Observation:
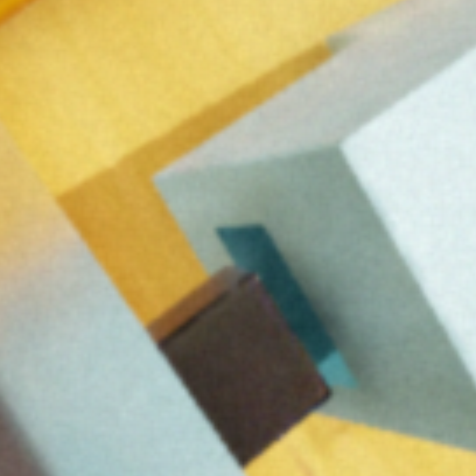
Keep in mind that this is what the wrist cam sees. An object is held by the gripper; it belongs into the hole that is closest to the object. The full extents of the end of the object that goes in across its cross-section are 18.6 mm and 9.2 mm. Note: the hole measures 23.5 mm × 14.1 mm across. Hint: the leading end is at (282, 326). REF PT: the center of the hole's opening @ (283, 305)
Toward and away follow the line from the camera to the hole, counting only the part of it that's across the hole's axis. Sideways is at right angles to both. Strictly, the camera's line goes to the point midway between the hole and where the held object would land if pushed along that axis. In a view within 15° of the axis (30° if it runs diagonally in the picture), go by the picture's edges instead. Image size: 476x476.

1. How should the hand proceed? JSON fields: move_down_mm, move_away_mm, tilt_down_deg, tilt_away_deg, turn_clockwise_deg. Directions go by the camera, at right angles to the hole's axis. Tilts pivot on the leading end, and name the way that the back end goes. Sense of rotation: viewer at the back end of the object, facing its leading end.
{"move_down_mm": -1.9, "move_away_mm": 4.6, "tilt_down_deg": 0, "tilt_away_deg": -11, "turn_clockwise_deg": -1}
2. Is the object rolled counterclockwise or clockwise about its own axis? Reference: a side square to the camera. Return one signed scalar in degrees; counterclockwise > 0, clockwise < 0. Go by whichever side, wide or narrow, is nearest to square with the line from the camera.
-20
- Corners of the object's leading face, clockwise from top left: (230, 261), (255, 270), (337, 394), (307, 378)
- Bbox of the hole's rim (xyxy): [213, 224, 360, 389]
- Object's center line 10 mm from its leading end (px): (217, 375)
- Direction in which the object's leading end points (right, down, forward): [0.81, -0.56, 0.18]
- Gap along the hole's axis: 3.8 mm
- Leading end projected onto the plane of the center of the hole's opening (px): (305, 309)
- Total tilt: 11 degrees
